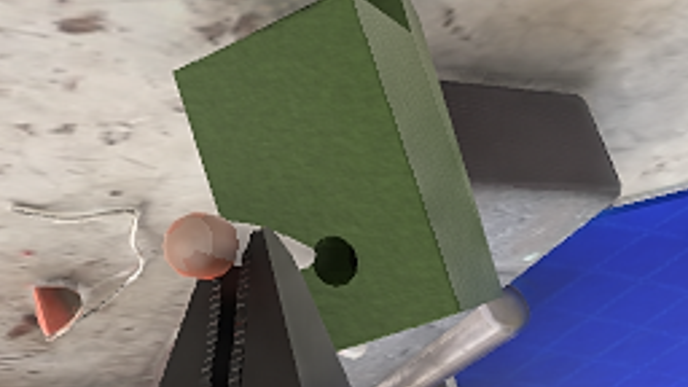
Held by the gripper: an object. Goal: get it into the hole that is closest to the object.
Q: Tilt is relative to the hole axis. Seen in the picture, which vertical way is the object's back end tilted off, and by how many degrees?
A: Up, 6°
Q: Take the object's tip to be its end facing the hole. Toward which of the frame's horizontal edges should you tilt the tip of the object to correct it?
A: Toward the top edge
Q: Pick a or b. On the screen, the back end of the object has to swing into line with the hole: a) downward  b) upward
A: a
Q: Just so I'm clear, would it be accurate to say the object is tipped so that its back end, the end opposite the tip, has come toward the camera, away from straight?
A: No
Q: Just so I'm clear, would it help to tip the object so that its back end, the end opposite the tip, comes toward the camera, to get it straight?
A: Yes
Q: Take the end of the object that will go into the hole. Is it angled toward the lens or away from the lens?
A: Toward the lens
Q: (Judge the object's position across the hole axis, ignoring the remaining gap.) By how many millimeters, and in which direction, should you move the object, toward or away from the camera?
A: 3.2 mm away from the camera
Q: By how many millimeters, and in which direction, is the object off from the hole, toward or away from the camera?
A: 3.2 mm toward the camera
